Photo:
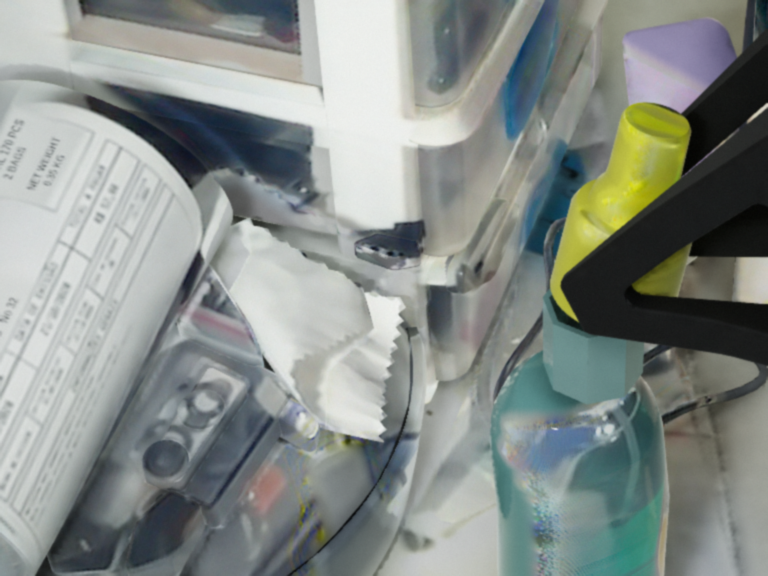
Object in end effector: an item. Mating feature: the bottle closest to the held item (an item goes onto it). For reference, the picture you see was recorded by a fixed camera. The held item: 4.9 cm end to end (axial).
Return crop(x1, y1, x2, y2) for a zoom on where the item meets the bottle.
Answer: crop(430, 100, 750, 420)
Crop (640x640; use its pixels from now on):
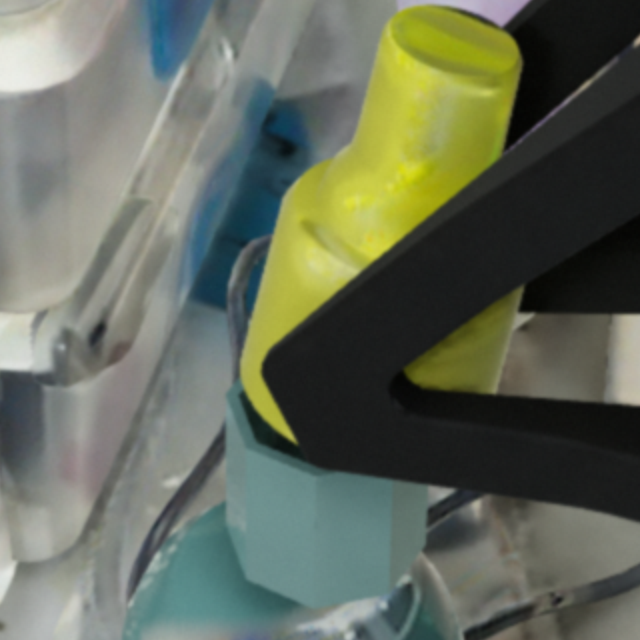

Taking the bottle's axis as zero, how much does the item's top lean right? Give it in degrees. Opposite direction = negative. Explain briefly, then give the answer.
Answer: Bottom at [362, 397]
30 mm back along its center line: [419, 183]
If it were straight, that would be at [367, 202]
The difference has a component of 51.6 px right
At about 9.13 px/mm, that's 51.6 / 9.13 = 5.7 mm
Its top leans asin(5.7 / 30) = 11° that way, so its bottom points left
=> +11

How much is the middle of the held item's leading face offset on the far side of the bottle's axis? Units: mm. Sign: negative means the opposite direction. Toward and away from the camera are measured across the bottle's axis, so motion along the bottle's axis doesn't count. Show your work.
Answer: Bottom at [362, 397], bottle at [327, 403]
Gap along the axis ≈ 3.4 mm
Pushed straight on, it lands at [361, 418]
Its miss has a component of 14.5 px to the near side
Scale that way ≈ 6.09 px/mm
Offset = 14.5 / 6.09 = 2.4 mm
=> -2.4

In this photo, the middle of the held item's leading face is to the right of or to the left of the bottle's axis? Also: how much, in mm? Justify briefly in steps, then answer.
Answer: Bottom at [362, 397], bottle at [327, 403]
Gap along the axis ≈ 3.4 mm
Pushed straight on, it lands at [361, 418]
Its miss has a component of 34.4 px right
Scale that way ≈ 8.71 px/mm
Offset = 34.4 / 8.71 = 3.9 mm
=> 3.9 mm right

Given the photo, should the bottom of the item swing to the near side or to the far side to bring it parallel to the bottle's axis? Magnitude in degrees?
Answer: 8° to the far side

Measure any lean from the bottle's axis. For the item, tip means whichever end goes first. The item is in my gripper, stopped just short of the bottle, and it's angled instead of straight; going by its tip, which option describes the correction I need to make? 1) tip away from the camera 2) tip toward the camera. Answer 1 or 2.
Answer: 1
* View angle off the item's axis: 55°
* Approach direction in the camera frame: [0.06, 0.72, 0.70]
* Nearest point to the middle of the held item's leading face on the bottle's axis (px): [328, 382]
